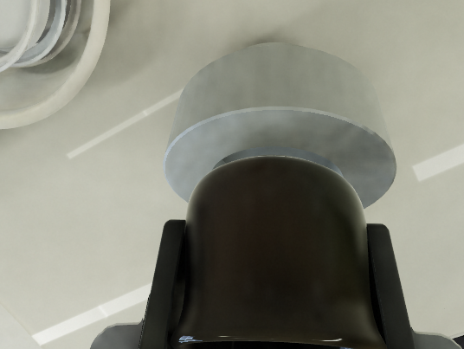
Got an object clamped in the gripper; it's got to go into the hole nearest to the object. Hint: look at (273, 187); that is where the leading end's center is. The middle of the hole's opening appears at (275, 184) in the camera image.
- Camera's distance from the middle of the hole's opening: 13.6 cm
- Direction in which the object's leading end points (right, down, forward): [0.04, -0.79, 0.62]
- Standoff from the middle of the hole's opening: 14 mm
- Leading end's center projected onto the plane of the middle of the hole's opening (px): (273, 154)
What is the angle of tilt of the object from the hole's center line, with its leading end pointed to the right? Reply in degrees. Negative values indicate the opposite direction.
-1
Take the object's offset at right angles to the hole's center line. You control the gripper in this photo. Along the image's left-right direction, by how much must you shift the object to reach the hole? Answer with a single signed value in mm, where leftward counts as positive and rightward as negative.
-1 mm
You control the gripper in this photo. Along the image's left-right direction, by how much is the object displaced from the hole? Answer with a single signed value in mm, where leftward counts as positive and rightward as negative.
+1 mm
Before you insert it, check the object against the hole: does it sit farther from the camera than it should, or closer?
Closer
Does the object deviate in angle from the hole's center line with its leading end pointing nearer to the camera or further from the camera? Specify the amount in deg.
Further, 1°
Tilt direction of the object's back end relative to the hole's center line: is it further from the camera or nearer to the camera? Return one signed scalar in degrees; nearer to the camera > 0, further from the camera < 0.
1
